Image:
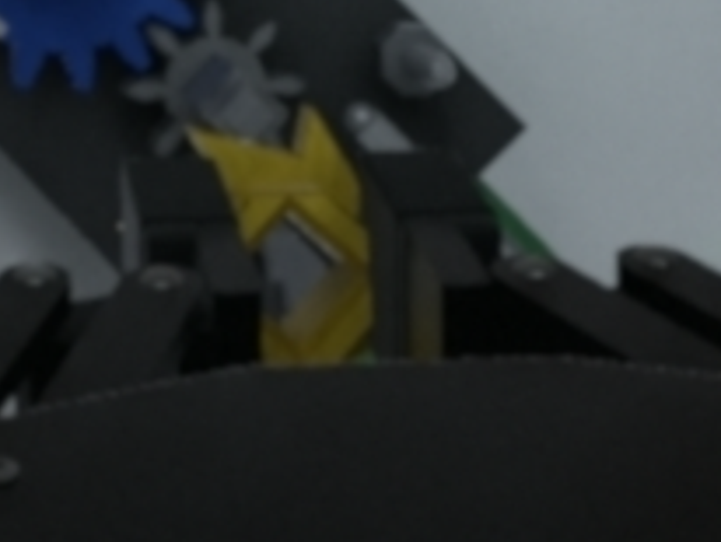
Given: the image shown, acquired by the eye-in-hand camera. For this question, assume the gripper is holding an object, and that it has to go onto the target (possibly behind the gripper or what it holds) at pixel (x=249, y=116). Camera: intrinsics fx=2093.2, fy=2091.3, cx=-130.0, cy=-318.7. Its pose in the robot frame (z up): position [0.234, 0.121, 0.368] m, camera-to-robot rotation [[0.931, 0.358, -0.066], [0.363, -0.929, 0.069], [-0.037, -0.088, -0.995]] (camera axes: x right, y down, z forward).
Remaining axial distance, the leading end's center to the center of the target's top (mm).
Unclear when looking along the axis: roughly 51 to 80 mm. A side view would help.
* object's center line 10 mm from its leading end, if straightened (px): (289, 281)
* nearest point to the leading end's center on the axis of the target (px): (341, 193)
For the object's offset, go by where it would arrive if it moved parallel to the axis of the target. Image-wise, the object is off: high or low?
Low
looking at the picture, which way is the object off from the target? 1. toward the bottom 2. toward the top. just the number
1
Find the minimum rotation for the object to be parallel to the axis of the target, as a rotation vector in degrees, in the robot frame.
[3, 1, 0]
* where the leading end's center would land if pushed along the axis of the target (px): (197, 169)
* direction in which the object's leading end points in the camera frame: [0.04, 0.15, 0.99]
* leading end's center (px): (272, 261)
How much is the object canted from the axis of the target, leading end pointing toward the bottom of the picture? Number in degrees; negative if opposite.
4
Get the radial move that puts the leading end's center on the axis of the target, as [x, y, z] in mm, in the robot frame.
[4.0, 8.9, 0.0]
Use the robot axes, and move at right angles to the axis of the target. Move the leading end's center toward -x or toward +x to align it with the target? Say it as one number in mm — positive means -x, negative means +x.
-4.0
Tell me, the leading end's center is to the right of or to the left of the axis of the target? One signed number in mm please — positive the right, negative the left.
-7.0
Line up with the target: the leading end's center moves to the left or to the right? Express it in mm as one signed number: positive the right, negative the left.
7.0
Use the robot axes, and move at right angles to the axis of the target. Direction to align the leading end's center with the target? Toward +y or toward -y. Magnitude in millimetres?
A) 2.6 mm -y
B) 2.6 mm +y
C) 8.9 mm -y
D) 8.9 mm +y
D
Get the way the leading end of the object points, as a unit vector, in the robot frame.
[0.02, -0.06, -1.00]
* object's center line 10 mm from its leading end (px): (289, 274)
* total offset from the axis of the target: 9.8 mm
